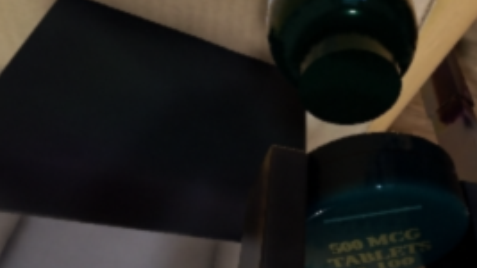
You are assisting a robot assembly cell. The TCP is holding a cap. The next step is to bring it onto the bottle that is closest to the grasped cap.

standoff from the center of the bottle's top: 35.0 mm
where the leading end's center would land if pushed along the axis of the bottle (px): (357, 84)
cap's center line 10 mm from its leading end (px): (376, 225)
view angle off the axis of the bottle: 44 degrees
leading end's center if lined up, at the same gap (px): (362, 192)
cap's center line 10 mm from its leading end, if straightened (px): (376, 226)
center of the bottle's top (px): (350, 90)

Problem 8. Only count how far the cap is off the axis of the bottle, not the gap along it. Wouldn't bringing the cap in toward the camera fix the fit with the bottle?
No

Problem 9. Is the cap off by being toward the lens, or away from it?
Toward the lens, 2.1 mm.
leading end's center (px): (371, 186)

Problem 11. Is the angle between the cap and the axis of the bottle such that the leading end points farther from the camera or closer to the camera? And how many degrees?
farther, 1 degree
